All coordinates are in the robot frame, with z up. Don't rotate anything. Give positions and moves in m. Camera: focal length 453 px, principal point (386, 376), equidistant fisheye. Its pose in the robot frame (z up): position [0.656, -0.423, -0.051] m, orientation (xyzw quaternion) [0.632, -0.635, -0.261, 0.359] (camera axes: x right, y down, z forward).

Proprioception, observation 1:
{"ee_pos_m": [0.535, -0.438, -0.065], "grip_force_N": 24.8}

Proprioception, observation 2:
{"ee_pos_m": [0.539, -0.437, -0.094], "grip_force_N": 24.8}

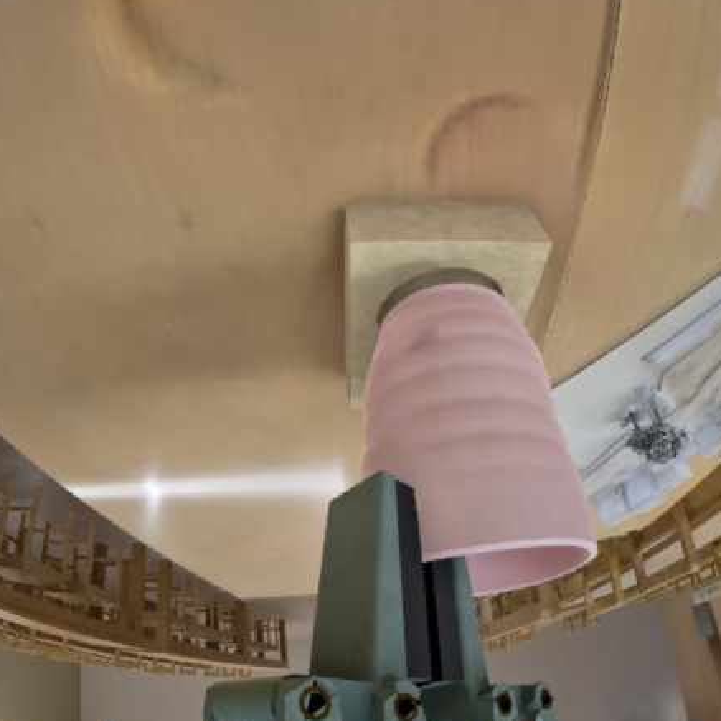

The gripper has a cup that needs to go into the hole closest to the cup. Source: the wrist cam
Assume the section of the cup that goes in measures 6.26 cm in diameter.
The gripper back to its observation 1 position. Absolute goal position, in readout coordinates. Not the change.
[0.535, -0.438, -0.065]
